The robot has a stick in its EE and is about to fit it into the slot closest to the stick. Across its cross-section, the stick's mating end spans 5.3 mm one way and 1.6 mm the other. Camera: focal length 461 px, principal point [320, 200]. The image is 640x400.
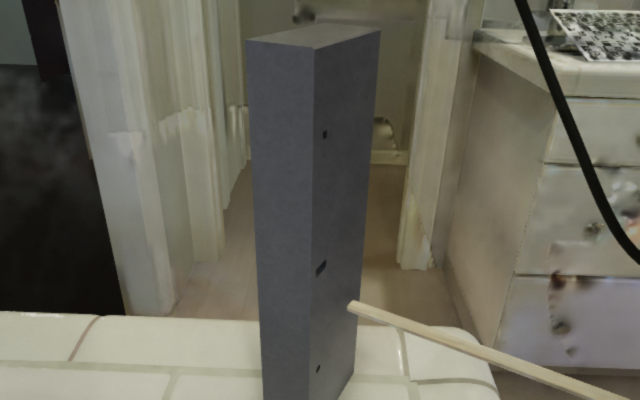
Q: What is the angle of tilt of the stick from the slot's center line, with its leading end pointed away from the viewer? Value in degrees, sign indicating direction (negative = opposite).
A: 0
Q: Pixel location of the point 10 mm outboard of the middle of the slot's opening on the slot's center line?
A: [349, 278]
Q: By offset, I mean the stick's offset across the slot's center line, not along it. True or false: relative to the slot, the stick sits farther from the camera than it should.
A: True
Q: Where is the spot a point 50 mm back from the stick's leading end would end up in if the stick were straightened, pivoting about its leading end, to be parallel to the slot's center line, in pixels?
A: [520, 367]
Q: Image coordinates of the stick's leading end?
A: [349, 304]
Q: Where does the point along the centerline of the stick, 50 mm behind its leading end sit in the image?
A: [519, 370]
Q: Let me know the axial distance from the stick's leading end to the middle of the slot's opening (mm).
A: 11 mm
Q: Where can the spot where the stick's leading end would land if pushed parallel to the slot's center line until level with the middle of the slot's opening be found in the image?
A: [318, 293]
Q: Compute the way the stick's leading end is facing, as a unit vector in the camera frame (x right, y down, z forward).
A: [-0.87, -0.25, 0.41]
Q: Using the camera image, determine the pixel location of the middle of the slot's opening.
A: [320, 268]
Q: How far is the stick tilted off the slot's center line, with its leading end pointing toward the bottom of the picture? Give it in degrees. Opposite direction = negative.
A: -1
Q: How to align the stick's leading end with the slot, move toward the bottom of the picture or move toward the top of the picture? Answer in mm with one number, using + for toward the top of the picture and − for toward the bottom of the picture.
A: 8
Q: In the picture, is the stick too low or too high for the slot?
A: It's too low in the picture.
